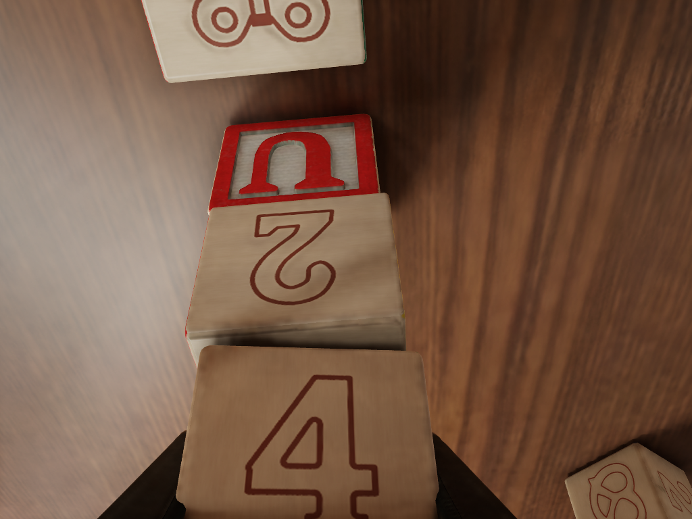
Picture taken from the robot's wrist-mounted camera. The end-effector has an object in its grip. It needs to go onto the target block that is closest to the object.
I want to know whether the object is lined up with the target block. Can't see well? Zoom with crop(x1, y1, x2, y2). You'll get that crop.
crop(130, 119, 530, 519)
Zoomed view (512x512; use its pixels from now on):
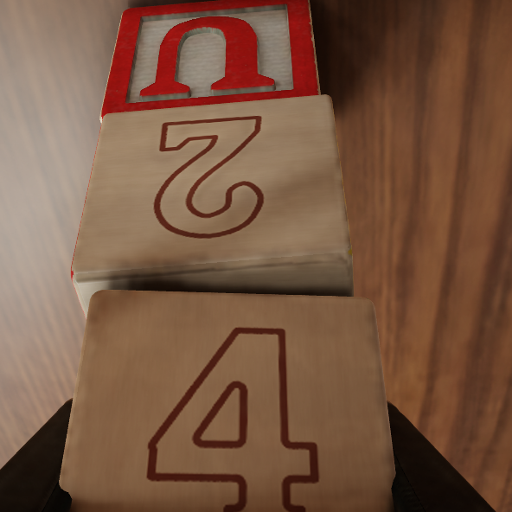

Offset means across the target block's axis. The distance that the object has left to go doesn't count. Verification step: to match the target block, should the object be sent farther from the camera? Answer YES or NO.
NO

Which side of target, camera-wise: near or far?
Far.

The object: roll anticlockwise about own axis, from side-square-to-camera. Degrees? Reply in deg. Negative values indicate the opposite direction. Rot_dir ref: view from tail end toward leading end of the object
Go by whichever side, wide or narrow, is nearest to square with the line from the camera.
-1.2

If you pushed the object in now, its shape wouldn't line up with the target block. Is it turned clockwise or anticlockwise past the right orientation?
It's turned clockwise past it.

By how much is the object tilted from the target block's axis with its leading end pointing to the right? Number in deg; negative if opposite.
0.4

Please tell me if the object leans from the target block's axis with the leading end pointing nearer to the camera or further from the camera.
nearer
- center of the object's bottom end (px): [229, 367]
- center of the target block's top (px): [226, 350]
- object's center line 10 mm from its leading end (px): [228, 448]
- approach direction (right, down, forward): [-0.03, -0.66, 0.75]
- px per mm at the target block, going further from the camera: 5.3
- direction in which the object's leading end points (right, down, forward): [-0.02, -0.71, 0.70]
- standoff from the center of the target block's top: 1.4 mm
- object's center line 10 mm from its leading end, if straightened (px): [228, 444]
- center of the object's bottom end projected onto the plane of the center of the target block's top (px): [230, 358]
